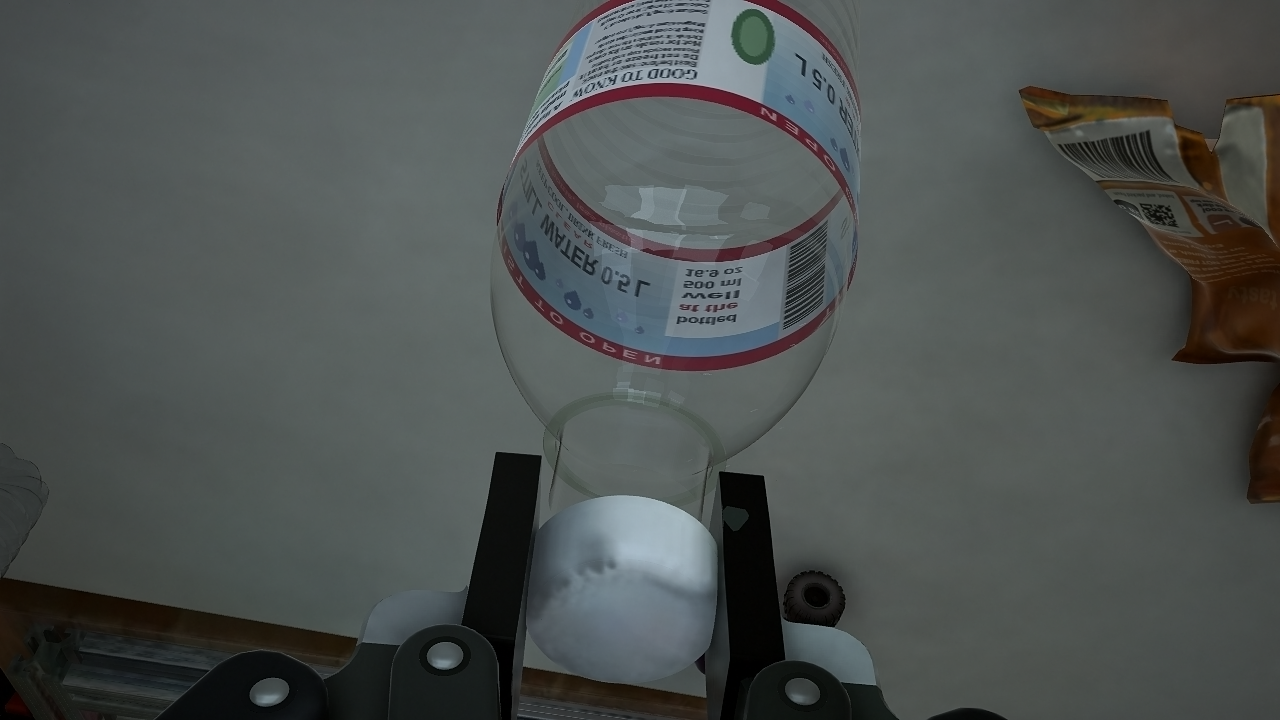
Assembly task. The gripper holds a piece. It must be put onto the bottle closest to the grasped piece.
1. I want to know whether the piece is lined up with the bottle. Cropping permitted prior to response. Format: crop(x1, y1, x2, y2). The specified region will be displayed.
crop(480, 400, 760, 680)
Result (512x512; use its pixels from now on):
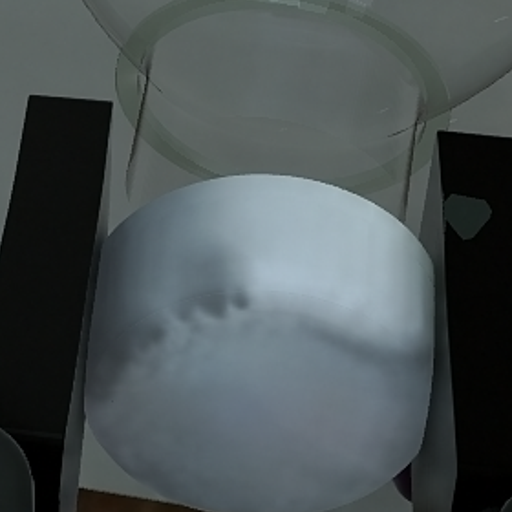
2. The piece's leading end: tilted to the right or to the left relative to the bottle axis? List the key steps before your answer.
Leading end at [263, 299]
10 mm back along its center line: [260, 396]
If it were straight, that would be at [246, 410]
The difference has a component of 11.8 px to the right
At about 13.04 px/mm, that's 11.8 / 13.04 = 0.9 mm
Its tail end leans asin(0.9 / 10) = 5° that way, so its leading end points to the left
Answer: Left
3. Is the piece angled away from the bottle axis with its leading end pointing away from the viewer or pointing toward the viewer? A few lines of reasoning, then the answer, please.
If it were straight, the piece would be seen about 58° from end-on
It's seen about 47° from end-on
Its tail end leans 58 - 47 = 11° toward the viewer, so its leading end points away from the viewer
Answer: Away
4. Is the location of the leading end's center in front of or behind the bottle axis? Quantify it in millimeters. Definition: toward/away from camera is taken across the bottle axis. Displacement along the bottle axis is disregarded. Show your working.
Leading end at [263, 299], bottle at [264, 203]
Gap along the axis ≈ 4.3 mm
Pushed straight on, it lands at [270, 255]
Its miss has a component of 50.3 px away from the viewer
Scale that way ≈ 7.01 px/mm
Offset = 50.3 / 7.01 = 7.2 mm
Answer: Behind, 7.2 mm
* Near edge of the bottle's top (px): [278, 118]
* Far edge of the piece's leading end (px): [247, 416]
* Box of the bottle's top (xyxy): [124, 115, 405, 282]
